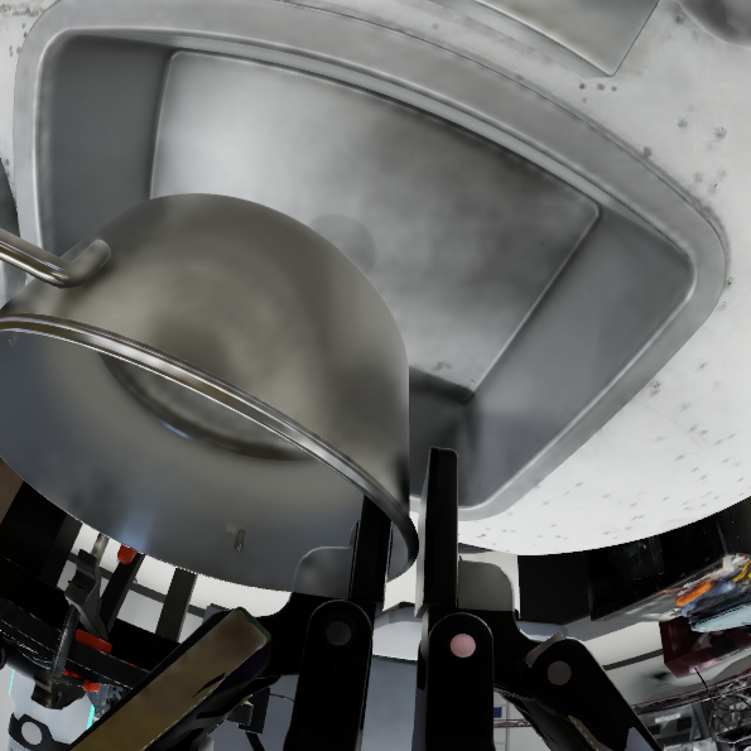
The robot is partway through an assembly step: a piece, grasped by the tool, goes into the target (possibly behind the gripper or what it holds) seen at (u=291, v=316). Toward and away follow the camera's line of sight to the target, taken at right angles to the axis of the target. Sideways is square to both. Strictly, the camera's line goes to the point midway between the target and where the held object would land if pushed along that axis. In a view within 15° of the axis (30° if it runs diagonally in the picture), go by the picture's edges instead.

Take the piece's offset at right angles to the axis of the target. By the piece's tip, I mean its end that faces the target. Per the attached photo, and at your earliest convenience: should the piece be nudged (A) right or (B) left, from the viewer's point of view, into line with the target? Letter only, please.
A

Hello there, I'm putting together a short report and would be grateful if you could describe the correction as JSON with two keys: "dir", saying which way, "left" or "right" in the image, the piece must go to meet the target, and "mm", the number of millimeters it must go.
{"dir": "right", "mm": 11}

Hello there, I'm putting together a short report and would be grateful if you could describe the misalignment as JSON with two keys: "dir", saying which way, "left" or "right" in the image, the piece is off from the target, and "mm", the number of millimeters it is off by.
{"dir": "left", "mm": 11}

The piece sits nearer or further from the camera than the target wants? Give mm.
Further, 16 mm.

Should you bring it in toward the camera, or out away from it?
In toward the camera

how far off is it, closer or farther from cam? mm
farther, 16 mm

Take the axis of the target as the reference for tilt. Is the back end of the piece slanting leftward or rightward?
It slants rightward.

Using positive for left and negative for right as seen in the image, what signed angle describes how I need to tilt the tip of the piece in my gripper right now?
-3°

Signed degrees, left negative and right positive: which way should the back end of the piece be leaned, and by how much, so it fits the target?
-3°

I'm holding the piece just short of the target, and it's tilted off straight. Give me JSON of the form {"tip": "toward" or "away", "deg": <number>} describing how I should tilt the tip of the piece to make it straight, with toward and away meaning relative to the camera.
{"tip": "away", "deg": 4}

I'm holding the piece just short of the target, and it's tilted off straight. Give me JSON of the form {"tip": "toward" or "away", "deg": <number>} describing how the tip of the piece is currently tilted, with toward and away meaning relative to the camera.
{"tip": "toward", "deg": 4}

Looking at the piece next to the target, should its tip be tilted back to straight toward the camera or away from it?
Its tip should be tilted back away from the camera.
